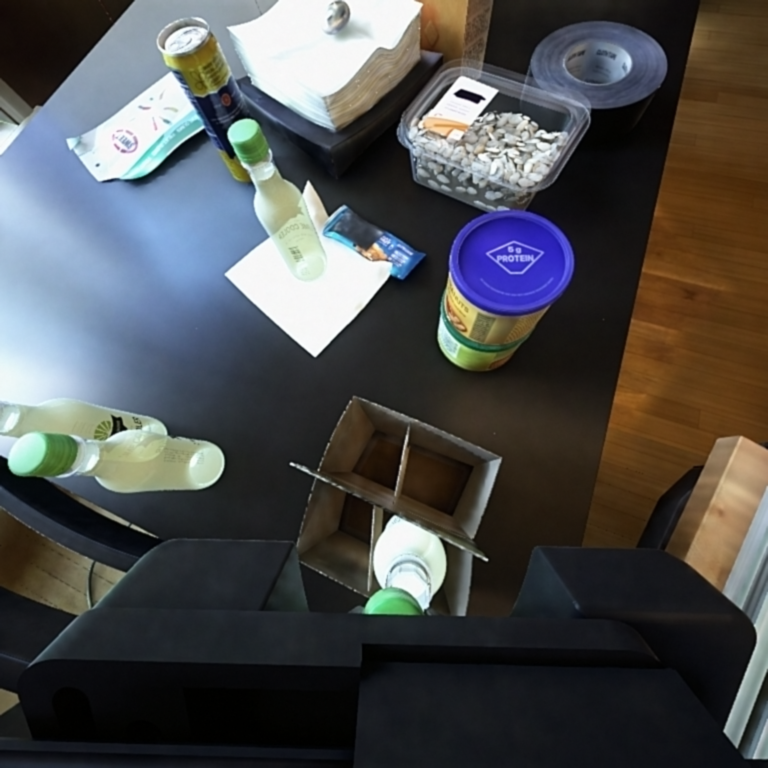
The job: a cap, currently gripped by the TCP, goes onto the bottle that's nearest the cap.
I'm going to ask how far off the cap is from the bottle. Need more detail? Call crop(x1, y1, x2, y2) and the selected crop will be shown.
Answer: crop(310, 520, 470, 680)
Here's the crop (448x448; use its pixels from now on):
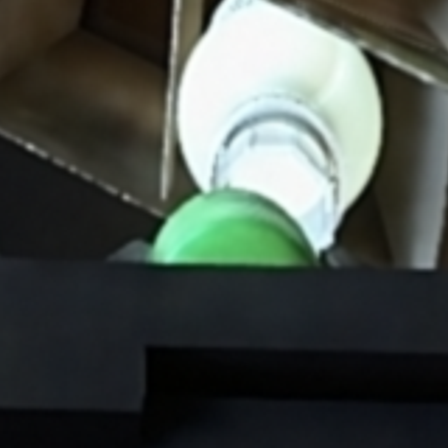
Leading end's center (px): (233, 290)
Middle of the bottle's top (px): (273, 211)
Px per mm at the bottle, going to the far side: 6.9
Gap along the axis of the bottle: 17.4 mm
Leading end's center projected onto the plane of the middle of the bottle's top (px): (239, 244)

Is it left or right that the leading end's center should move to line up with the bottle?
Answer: Right

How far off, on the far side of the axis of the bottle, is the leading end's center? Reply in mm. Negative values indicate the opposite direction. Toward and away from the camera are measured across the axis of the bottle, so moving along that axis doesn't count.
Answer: 5.5

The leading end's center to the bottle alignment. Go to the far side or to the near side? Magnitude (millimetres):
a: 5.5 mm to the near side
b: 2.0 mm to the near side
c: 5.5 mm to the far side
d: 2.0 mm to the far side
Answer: a

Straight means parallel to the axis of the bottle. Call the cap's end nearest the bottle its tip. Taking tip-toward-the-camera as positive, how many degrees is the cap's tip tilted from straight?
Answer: -6.4 degrees

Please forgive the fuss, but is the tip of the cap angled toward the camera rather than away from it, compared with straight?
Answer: No
